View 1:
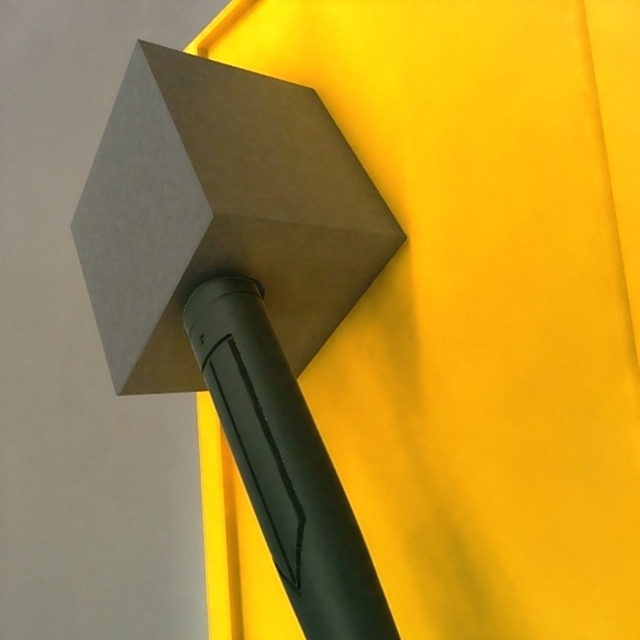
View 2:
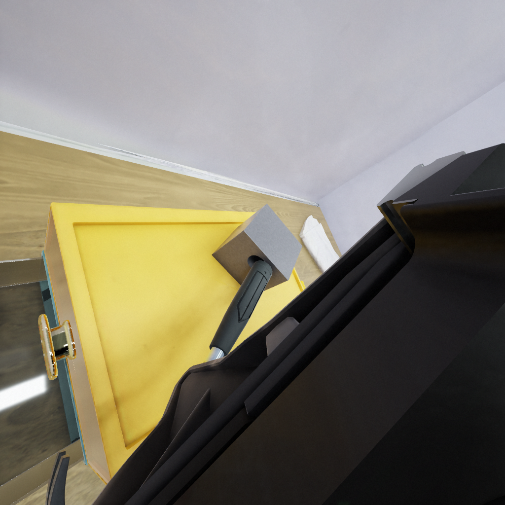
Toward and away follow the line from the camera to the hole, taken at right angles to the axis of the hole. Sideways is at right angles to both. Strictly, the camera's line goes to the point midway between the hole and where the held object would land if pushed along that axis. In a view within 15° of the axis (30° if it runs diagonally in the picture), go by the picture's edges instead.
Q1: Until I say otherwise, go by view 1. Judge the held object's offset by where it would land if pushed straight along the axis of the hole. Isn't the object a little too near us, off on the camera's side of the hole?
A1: Yes
